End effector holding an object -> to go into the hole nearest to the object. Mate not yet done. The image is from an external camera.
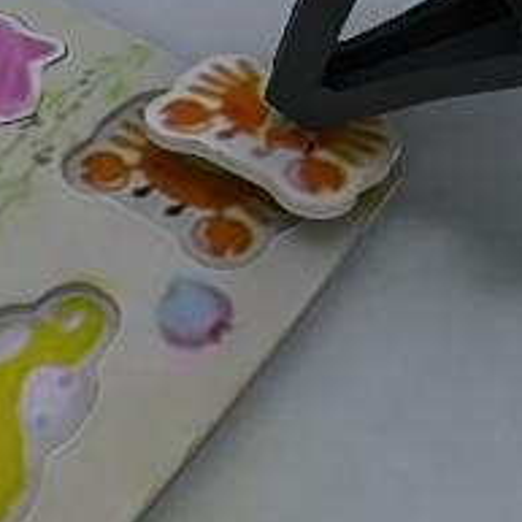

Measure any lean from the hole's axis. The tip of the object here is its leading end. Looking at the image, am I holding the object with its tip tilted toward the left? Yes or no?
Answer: Yes

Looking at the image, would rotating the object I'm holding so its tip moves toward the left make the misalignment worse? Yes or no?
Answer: Yes

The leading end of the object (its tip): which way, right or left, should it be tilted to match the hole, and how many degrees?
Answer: Right, 2°

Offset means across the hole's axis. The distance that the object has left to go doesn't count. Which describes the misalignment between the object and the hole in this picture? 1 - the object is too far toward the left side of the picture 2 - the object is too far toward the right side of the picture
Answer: 2

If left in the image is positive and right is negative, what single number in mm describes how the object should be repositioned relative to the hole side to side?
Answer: +19.3 mm

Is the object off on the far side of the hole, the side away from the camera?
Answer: Yes

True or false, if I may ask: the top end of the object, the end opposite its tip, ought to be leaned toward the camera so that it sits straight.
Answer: True

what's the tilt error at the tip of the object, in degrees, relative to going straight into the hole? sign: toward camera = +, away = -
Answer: +5°
